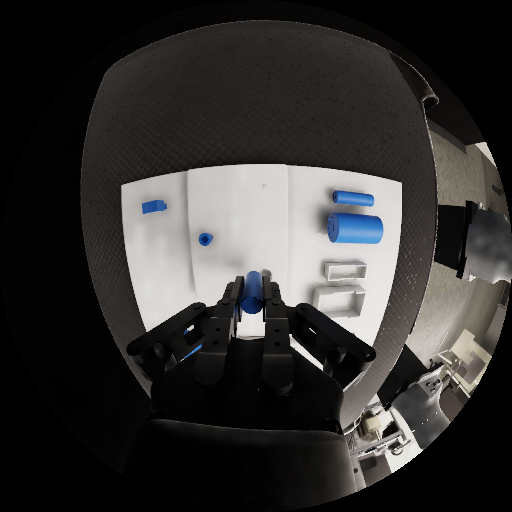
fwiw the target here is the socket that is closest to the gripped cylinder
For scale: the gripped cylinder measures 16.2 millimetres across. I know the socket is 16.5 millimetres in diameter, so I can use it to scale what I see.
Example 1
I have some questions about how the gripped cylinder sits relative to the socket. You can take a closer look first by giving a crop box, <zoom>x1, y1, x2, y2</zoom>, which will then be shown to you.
<zoom>200, 230, 300, 330</zoom>
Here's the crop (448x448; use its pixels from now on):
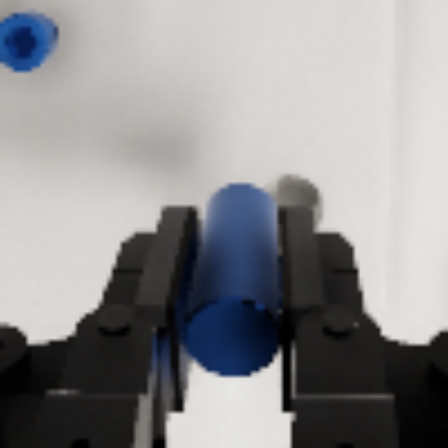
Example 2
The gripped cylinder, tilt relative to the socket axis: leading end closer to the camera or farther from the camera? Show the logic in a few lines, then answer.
If it were straight, the gripped cylinder would be seen about 22° from end-on
It's seen about 25° from end-on
Its tail end leans 25 - 22 = 3° farther from the camera, so its leading end points closer to the camera
So: Closer
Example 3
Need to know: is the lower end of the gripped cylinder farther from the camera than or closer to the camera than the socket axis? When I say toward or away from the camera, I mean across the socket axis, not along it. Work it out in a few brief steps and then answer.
Leading end at [241, 215], socket at [289, 208]
Gap along the axis ≈ 18.0 mm
Pushed straight in, it lands at [244, 188]
Its miss has a component of 19.0 px closer to the camera
Scale that way ≈ 3.88 px/mm
Offset = 19.0 / 3.88 = 4.9 mm
So: Closer
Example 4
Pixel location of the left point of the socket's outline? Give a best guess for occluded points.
[254, 207]
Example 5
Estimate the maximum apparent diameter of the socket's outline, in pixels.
69
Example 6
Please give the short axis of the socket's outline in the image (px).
64
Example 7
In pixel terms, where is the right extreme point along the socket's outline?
[323, 208]
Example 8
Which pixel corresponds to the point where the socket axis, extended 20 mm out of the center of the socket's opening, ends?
[290, 240]
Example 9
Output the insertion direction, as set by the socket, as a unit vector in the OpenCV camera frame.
[0.03, -0.25, 0.97]
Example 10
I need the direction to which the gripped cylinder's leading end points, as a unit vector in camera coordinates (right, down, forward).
[0.02, -0.30, 0.95]
